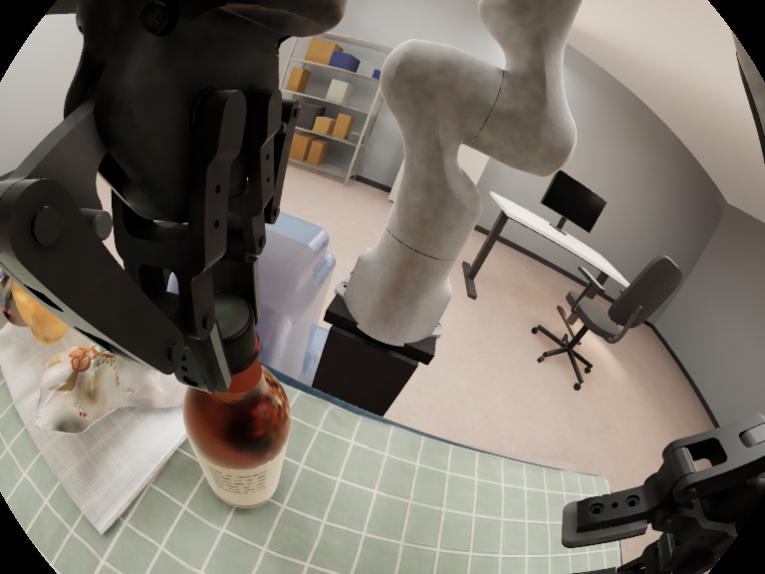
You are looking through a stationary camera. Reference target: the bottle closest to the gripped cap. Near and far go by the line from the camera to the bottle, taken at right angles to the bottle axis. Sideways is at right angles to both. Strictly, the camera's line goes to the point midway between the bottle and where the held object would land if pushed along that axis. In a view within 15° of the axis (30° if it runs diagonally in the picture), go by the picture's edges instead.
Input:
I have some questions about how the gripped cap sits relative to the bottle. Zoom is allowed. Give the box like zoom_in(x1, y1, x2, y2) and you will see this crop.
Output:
zoom_in(150, 270, 300, 420)
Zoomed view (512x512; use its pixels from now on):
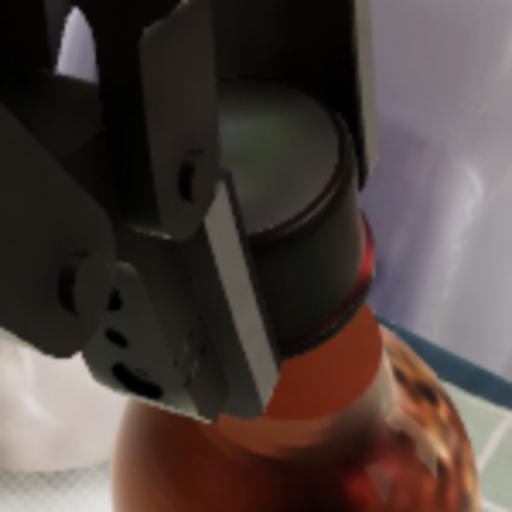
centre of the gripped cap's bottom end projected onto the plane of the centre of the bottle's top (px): [257, 297]
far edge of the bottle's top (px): [286, 265]
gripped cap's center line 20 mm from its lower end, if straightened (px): [255, 154]
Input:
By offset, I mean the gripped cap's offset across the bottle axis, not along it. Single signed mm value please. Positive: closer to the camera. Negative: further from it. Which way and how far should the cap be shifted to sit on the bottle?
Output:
7.2
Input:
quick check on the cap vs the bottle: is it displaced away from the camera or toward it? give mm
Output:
away from the camera, 7.2 mm
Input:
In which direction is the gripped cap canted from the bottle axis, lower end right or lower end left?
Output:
right
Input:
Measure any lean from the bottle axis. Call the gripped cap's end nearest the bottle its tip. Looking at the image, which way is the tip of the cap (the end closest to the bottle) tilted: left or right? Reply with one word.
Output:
right
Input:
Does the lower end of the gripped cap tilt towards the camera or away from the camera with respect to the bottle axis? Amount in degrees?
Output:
away, 1.7 degrees
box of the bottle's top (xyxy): [197, 266, 383, 419]
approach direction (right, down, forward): [-0.34, 0.78, 0.52]
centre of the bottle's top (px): [289, 339]
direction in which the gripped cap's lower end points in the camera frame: [-0.23, 0.76, 0.60]
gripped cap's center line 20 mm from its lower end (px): [234, 158]
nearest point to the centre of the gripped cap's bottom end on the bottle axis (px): [288, 304]
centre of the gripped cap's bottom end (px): [256, 262]
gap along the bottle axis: 7.6 mm
